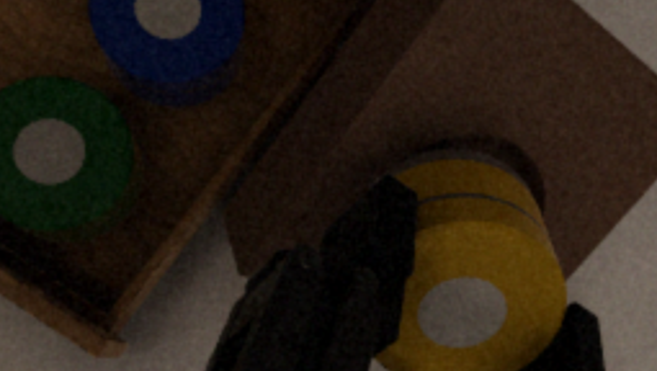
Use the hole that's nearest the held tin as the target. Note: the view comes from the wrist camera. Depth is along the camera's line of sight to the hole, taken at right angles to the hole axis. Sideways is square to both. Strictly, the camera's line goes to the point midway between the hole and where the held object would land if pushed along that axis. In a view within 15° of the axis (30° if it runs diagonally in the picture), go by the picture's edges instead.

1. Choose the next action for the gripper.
Tilt the held tin's back end 12° right and 8° to the far side, pivoting on its leading end. Move the held tin 3 mm right and 11 mm to the far side. Then slide it straight in.
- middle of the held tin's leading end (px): (446, 230)
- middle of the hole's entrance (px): (455, 222)
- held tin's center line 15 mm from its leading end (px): (454, 273)
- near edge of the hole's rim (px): (411, 153)
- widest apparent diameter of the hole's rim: 196 px
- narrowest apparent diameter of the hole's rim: 151 px
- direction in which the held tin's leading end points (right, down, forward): [-0.10, -0.56, 0.82]
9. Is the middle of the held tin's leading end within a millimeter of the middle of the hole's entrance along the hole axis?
no
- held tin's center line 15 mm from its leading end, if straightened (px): (473, 272)
